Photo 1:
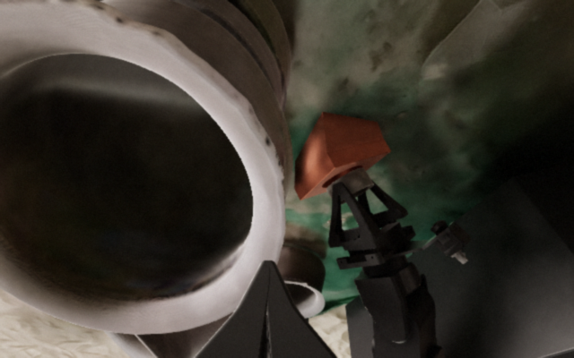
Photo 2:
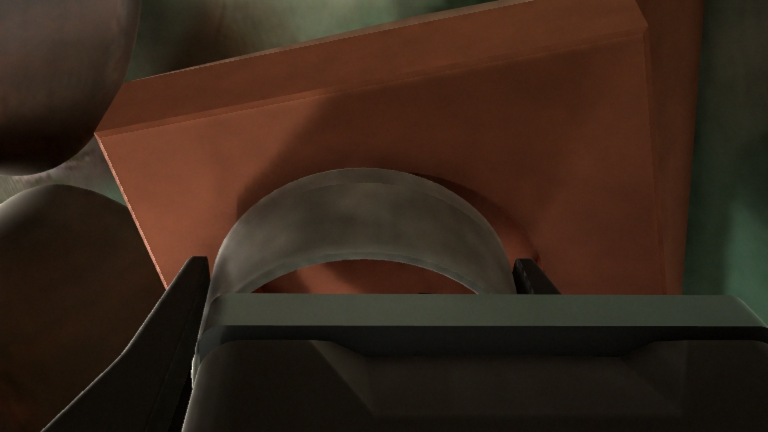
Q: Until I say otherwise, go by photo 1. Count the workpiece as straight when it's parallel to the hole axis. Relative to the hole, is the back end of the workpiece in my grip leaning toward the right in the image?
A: Yes
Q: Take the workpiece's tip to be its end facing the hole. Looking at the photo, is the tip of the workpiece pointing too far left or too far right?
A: It's pointing too far left.
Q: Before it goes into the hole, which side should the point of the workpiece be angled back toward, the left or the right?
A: It should be angled back toward the right.
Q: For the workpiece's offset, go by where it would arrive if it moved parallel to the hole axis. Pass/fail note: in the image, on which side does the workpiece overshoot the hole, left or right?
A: Right
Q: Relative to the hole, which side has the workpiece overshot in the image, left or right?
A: Right
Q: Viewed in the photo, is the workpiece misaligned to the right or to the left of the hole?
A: Right
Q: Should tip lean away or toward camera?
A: away
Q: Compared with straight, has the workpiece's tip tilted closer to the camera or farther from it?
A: Closer to the camera.
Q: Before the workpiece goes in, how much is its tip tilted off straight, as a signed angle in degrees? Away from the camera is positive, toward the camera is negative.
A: -1.6°
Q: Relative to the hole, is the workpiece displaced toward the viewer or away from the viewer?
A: Toward the viewer
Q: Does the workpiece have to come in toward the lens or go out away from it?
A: out
